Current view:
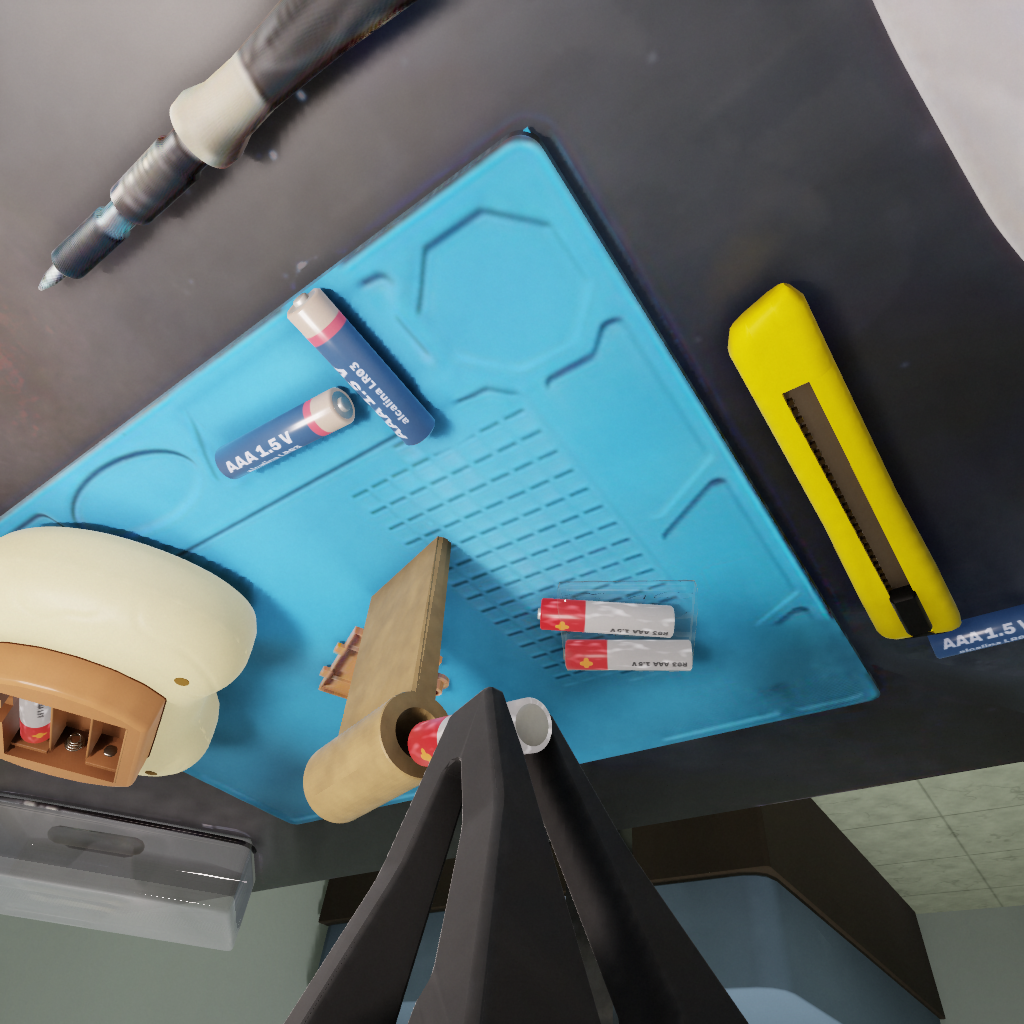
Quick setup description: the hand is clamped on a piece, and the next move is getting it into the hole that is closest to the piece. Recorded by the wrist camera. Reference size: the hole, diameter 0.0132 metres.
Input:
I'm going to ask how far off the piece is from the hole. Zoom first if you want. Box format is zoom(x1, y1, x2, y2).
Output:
zoom(340, 670, 480, 810)
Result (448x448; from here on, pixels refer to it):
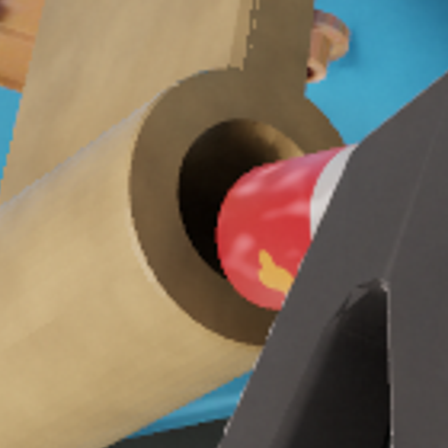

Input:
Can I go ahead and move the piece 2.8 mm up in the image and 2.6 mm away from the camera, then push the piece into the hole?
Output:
No. Tilt the piece's rear end 9° up in the image and 10° away from the camera, pivoting on its leading end. Then make that move, and push it straight in.
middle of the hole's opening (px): (252, 202)
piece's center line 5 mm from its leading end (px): (301, 231)
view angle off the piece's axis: 29°
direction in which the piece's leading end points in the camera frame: [-0.57, 0.34, 0.75]
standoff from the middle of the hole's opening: 3.3 mm
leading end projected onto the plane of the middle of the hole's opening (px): (246, 250)
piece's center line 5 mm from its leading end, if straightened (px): (305, 215)
